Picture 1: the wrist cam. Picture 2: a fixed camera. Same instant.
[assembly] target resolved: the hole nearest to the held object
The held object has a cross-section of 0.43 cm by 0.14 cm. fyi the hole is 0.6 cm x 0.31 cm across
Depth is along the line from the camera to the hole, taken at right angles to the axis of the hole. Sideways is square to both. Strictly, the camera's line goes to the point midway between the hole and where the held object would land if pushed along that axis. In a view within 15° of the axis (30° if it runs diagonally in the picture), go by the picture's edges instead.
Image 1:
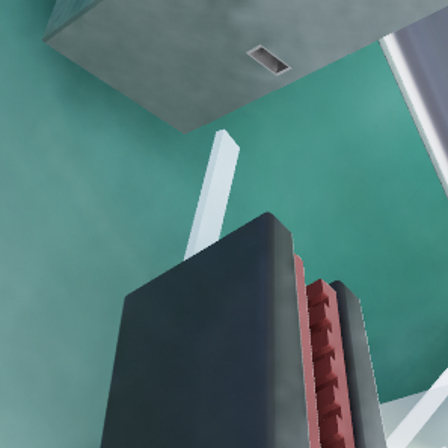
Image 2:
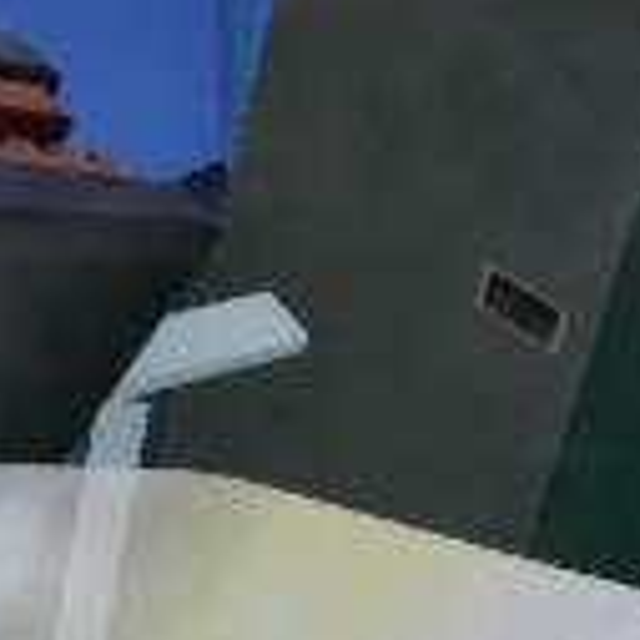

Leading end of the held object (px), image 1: [228, 139]
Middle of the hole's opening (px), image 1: [269, 60]
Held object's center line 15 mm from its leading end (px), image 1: [209, 216]
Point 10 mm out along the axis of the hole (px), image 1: [256, 110]
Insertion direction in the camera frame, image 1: [0.21, -0.88, 0.42]
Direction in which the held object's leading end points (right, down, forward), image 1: [0.16, -0.79, 0.59]
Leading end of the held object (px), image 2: [284, 321]
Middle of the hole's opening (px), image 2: [521, 309]
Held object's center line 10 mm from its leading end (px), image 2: [186, 346]
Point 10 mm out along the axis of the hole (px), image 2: [438, 360]
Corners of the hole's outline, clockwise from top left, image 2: [492, 269], [561, 312], [550, 348], [481, 306]
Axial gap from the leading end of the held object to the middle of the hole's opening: 20.9 mm
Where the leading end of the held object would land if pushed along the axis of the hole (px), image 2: [464, 216]
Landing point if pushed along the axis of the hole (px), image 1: [258, 29]

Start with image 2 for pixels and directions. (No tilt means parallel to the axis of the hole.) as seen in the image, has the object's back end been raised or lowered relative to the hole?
it's been raised.

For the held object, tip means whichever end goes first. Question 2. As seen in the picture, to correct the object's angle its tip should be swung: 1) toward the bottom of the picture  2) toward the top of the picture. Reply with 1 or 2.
2

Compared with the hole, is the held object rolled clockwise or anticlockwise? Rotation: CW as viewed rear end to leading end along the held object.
Clockwise

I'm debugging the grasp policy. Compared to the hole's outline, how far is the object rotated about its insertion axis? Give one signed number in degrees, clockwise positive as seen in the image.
15°

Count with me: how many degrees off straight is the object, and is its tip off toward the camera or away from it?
6 degrees, away from the camera.

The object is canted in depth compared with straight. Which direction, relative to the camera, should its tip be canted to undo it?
Toward the camera
